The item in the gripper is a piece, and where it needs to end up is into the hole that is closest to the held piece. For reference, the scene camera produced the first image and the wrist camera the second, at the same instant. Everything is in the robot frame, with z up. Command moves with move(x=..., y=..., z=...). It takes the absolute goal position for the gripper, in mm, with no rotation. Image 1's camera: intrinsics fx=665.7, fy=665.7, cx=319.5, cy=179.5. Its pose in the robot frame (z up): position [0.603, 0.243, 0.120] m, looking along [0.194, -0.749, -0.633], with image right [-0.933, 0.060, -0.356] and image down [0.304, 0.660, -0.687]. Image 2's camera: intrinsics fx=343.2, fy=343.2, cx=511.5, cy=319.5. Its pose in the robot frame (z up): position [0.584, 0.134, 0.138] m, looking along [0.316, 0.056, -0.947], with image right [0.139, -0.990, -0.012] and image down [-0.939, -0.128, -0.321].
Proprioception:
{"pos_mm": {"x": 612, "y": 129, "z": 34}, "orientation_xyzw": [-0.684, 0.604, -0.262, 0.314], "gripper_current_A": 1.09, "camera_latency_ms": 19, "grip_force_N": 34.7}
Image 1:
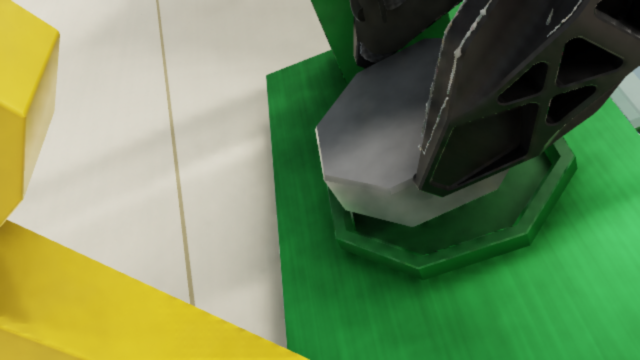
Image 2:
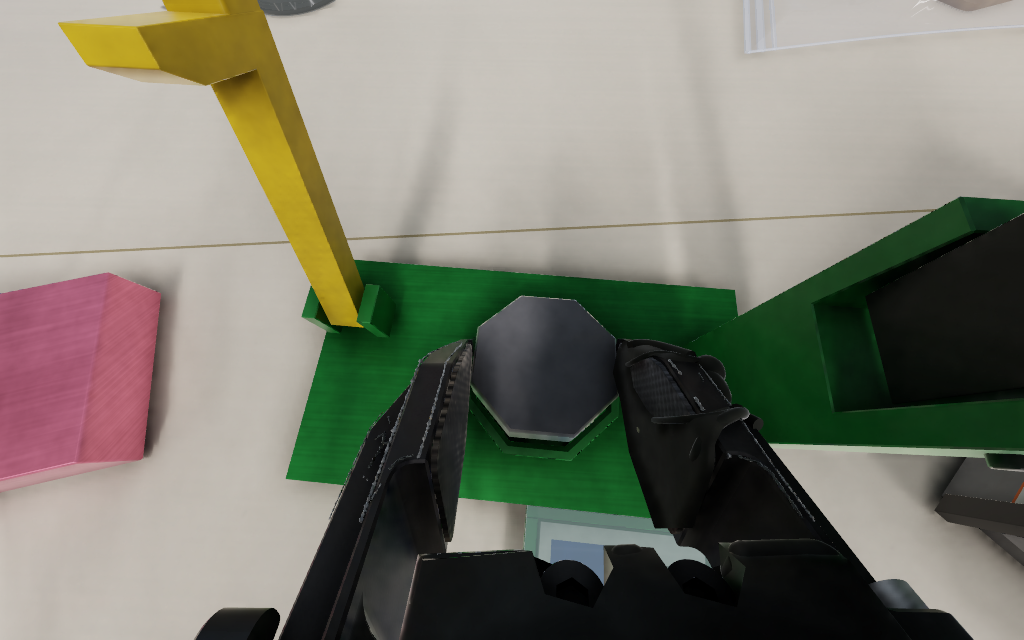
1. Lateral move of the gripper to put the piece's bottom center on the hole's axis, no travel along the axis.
move(x=611, y=128, z=34)
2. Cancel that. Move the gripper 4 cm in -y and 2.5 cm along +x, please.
move(x=637, y=89, z=34)
